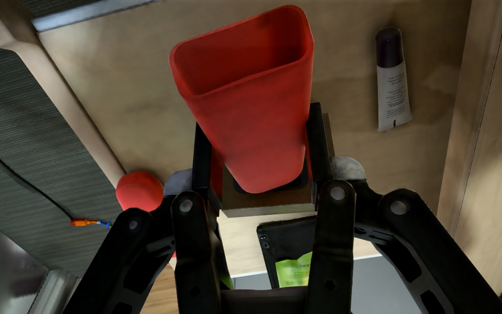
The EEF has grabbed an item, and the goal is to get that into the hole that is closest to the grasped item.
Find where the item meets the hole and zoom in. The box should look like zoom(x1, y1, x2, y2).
zoom(150, 10, 360, 220)
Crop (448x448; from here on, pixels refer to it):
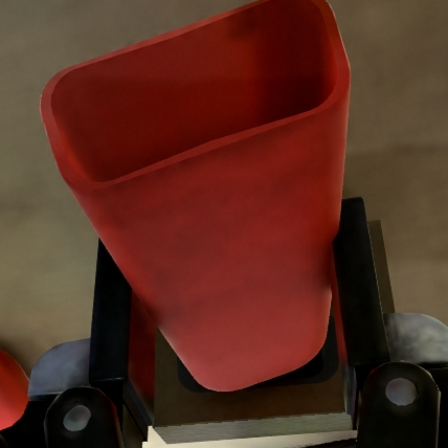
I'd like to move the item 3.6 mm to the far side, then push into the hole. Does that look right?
No. Tilt the item's rear end 2° right and 3° to the near side, pivoting on its leading end. Twist it 15° clockwise, as seen from its rear end. Then make that move, and guide it straight in.
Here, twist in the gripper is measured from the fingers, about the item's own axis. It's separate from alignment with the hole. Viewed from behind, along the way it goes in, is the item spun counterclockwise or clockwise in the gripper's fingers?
counterclockwise
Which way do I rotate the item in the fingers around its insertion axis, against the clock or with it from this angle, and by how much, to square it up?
With the clock, 16°
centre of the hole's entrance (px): x=258, y=351
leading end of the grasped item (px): x=259, y=358
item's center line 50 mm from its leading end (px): x=240, y=278
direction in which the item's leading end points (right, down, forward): [0.14, 0.40, 0.91]
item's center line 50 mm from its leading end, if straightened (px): x=251, y=288
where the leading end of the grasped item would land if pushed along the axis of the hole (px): x=260, y=362
